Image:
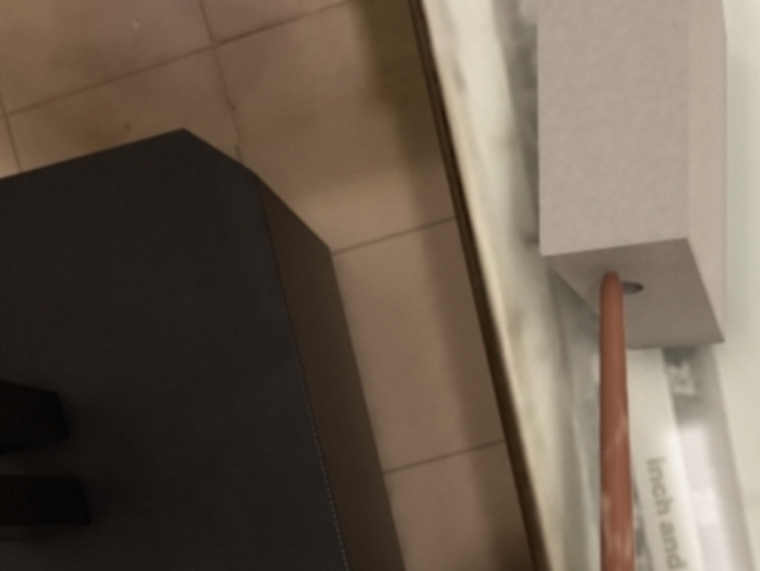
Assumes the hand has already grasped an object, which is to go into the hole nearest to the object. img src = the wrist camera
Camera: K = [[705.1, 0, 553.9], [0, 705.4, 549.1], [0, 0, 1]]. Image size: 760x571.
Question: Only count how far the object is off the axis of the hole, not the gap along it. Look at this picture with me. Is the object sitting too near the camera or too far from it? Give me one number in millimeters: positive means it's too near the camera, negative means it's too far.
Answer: +7.4 mm
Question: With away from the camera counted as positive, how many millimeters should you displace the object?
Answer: 7.4 mm
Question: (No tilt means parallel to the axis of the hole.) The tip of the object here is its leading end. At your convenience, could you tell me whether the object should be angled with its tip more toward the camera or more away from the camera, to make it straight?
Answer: Away
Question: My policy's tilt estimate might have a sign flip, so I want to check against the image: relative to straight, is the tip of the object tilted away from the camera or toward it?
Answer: The tip is tilted toward the camera.
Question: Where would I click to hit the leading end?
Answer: [610, 273]
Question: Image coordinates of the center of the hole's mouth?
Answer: [623, 288]
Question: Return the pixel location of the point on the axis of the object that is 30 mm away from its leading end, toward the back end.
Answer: [616, 498]
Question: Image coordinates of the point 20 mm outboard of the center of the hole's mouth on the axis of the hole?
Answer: [624, 430]
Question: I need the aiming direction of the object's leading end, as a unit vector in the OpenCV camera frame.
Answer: [-0.04, -0.98, -0.19]
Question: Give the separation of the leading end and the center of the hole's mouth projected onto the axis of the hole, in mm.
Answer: 0.2 mm
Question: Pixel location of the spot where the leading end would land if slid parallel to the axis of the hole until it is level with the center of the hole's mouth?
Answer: [610, 271]
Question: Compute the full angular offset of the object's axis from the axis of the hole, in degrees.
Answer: 8.0 degrees
